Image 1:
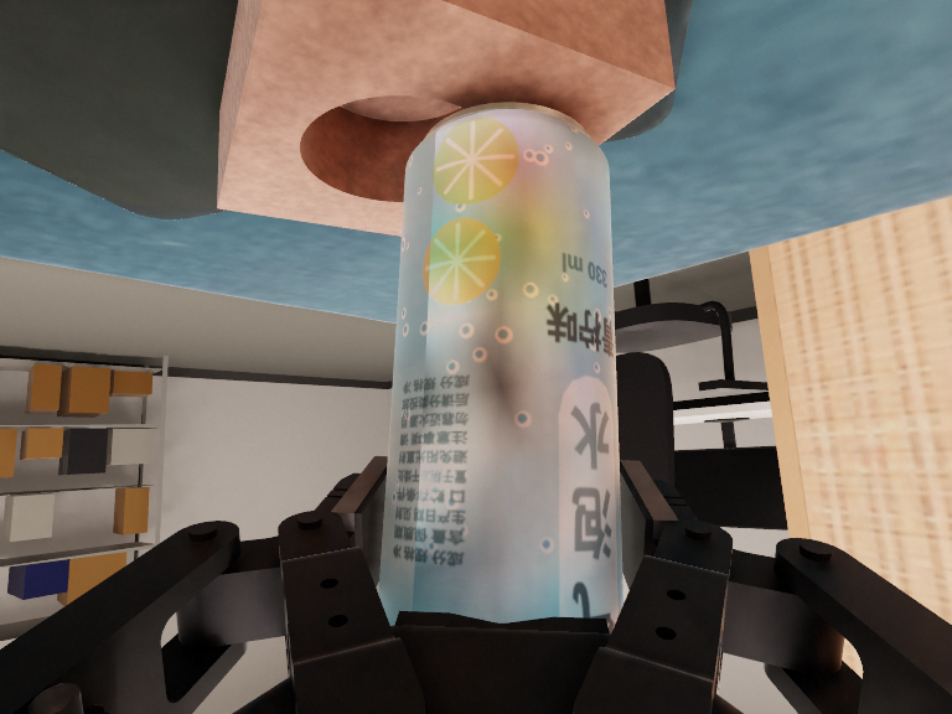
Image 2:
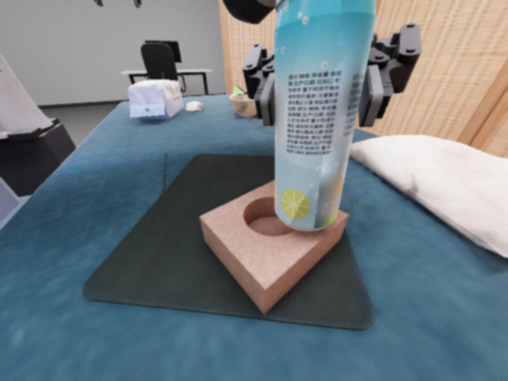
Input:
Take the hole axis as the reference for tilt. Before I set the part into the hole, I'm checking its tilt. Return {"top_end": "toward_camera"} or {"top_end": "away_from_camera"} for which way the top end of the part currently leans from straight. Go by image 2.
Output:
{"top_end": "away_from_camera"}
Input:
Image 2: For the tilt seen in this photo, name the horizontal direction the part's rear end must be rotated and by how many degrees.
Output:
Right, 4.3°
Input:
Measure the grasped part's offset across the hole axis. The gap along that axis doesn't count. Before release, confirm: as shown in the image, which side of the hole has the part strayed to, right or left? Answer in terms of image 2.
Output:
Right
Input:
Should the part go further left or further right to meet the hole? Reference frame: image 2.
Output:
left
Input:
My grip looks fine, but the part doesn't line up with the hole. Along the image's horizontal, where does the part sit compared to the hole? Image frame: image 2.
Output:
To the right of it.
